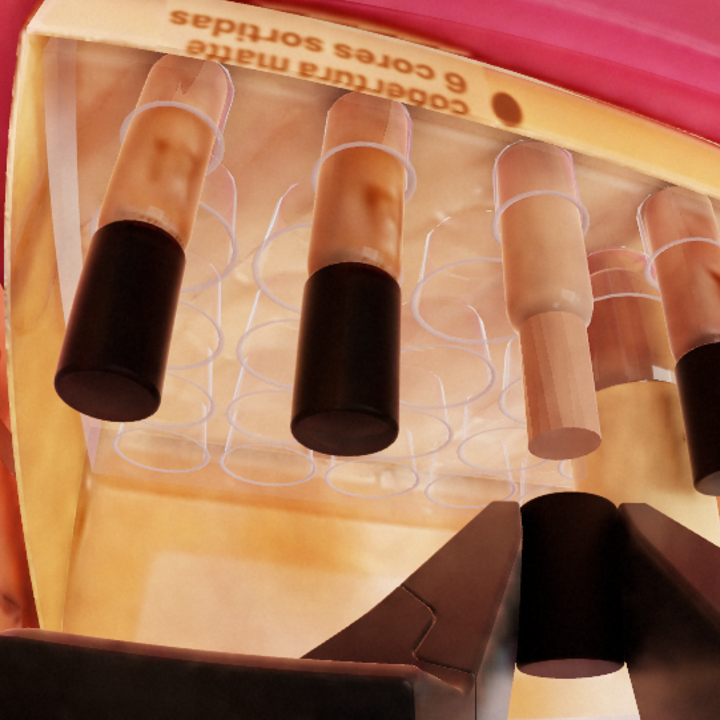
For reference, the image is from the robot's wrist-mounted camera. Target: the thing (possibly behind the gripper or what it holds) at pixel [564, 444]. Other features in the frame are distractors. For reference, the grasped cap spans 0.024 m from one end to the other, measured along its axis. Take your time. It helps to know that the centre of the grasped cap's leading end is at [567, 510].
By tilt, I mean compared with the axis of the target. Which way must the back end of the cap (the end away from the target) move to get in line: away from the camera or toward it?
Away from the camera
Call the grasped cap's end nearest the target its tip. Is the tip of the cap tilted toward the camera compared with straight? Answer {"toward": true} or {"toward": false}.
{"toward": false}
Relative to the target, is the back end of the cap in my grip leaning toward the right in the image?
No
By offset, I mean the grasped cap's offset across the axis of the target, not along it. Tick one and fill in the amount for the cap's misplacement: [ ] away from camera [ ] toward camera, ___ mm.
Away from camera, 3.0 mm
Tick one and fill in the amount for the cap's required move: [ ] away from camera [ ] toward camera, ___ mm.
Toward camera, 3.0 mm
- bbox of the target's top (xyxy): [527, 427, 601, 460]
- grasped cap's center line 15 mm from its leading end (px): [570, 609]
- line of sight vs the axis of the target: 64 deg
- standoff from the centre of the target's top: 9.4 mm
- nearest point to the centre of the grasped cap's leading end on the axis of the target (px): [570, 503]
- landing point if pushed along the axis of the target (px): [562, 453]
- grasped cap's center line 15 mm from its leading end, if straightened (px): [577, 610]
